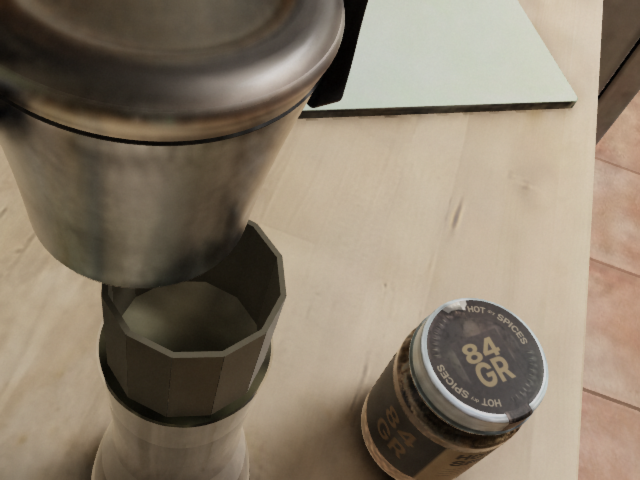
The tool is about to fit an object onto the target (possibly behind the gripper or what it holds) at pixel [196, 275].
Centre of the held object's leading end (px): (142, 199)
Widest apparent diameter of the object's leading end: 221 px
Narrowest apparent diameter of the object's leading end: 167 px
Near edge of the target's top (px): (193, 360)
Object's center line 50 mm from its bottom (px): (150, 17)
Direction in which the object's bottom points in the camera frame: [-0.23, 0.57, 0.79]
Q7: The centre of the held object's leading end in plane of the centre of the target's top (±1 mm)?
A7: No
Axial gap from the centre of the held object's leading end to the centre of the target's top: 9.9 mm
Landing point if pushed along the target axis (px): (142, 224)
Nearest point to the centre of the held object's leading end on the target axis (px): (199, 251)
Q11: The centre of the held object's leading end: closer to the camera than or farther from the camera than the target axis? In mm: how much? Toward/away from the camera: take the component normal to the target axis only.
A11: Farther, 13.5 mm
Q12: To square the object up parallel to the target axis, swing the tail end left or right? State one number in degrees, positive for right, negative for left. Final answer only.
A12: -1.3
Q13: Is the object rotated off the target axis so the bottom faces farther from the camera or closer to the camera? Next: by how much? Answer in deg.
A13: Closer, 0.9 degrees
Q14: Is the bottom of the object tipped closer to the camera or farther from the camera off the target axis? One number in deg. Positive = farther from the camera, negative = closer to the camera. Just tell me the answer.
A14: -0.9
